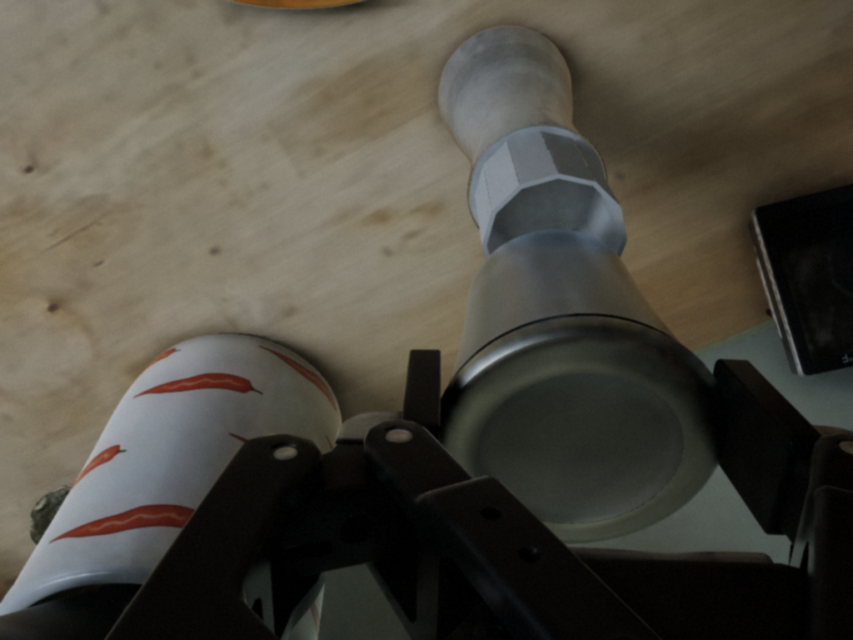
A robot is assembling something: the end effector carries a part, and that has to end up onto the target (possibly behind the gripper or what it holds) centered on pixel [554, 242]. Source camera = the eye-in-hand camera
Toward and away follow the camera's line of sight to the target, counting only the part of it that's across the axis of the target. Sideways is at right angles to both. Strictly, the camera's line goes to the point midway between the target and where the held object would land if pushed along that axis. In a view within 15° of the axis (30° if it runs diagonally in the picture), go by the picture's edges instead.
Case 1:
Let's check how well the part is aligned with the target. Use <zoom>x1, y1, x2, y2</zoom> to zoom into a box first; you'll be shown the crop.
<zoom>280, 90, 800, 610</zoom>
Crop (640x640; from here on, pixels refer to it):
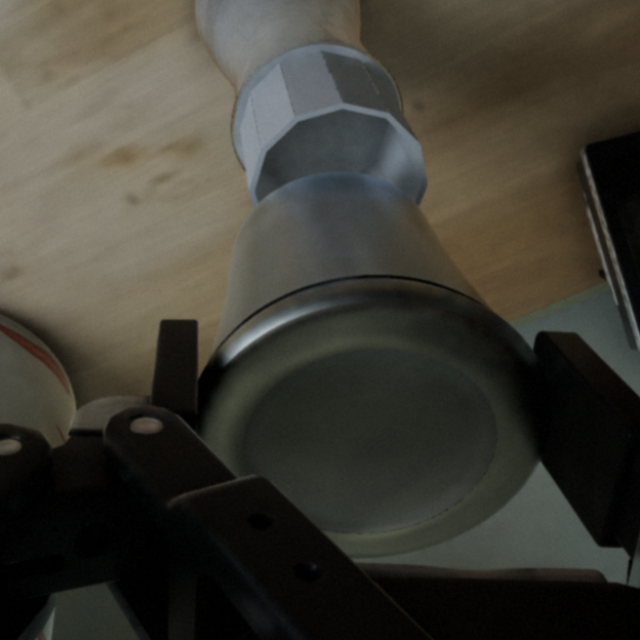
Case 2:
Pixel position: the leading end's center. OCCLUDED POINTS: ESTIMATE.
(331, 261)
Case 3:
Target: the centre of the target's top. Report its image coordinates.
(338, 188)
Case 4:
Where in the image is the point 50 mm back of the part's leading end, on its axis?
(358, 399)
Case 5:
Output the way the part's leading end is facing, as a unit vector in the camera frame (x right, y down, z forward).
[0.04, -0.55, 0.84]
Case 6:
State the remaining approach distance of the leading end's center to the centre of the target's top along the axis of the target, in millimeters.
9.7 mm
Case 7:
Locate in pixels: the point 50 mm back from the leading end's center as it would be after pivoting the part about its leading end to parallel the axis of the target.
(369, 394)
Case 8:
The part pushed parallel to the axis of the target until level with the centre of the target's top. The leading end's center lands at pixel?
(326, 241)
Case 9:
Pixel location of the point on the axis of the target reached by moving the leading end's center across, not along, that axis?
(344, 206)
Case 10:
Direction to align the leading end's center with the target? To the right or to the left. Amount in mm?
Right, 6.6 mm
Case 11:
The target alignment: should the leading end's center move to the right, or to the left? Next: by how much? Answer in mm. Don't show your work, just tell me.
Right, 6.6 mm
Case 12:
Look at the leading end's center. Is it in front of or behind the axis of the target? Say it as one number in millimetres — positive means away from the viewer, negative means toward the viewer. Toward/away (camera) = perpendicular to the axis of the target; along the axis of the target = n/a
13.2
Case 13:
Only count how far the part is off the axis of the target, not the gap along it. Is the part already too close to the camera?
No
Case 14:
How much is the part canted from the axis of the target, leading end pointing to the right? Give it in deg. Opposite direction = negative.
3
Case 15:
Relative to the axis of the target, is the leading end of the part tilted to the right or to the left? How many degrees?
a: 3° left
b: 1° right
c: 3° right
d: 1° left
c
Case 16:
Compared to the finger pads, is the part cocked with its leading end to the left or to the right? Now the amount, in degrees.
Right, 1°
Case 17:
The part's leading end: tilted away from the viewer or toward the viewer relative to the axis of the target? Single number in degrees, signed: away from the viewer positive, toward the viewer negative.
-1
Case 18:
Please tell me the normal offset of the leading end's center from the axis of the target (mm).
14.7 mm
